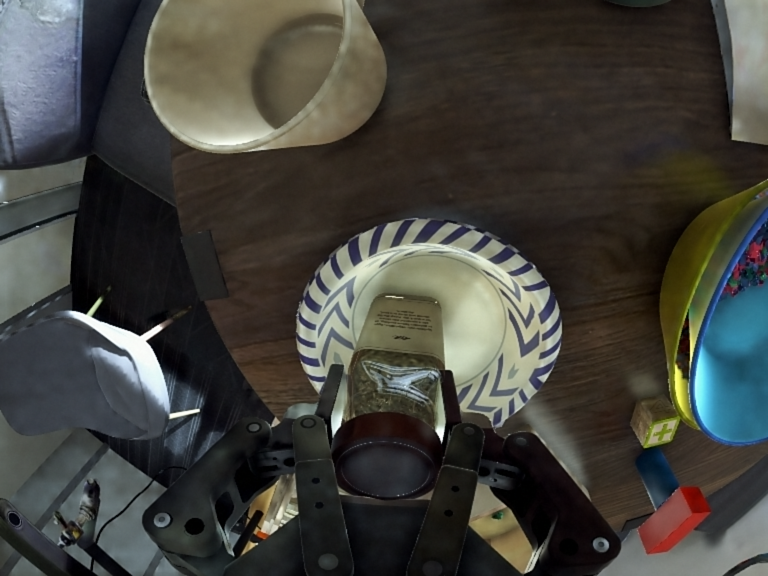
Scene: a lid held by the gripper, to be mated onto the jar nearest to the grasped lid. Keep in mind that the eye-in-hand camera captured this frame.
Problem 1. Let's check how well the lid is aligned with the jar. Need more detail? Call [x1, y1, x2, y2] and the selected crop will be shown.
[300, 350, 470, 520]
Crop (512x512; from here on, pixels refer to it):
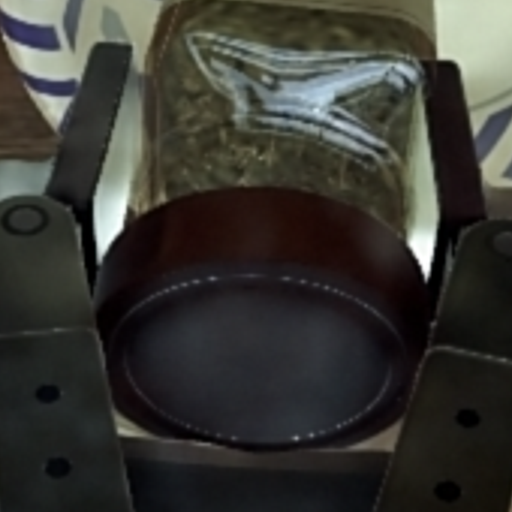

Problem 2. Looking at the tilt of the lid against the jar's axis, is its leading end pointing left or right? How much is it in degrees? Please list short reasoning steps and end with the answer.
Leading end at (261, 299)
10 mm back along its center line: (257, 359)
If it were straight, that would be at (252, 356)
The difference has a component of 5.9 px right
At about 8.17 px/mm, that's 5.9 / 8.17 = 0.7 mm
Its rear end leans asin(0.7 / 10) = 4° that way, so its leading end points left
Answer: left, 4°

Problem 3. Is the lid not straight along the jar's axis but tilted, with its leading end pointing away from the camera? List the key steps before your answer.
If it were straight, the lid would be seen about 48° from end-on
It's seen about 50° from end-on
Its rear end leans 50 - 48 = 2° away from the camera, so its leading end points toward the camera
Answer: no

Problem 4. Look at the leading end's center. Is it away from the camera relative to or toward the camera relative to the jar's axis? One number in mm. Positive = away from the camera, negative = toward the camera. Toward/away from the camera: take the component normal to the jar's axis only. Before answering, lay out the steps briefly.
Leading end at (261, 299), jar at (264, 268)
Gap along the axis ≈ 6.2 mm
Pushed straight on, it lands at (266, 265)
Its miss has a component of 2.5 px toward the camera
Scale that way ≈ 5.08 px/mm
Offset = 2.5 / 5.08 = 0.5 mm
Answer: -0.5

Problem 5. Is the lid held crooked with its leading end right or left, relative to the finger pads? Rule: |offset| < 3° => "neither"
neither

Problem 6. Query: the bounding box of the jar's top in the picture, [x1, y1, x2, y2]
[128, 165, 403, 355]

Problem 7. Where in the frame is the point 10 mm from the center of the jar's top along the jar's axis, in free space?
(255, 322)

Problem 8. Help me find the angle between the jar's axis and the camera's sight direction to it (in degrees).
46°

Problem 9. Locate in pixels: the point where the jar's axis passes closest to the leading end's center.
(259, 301)

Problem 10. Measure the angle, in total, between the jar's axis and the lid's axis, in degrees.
5°

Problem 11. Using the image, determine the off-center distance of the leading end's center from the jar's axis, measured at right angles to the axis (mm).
0.5 mm
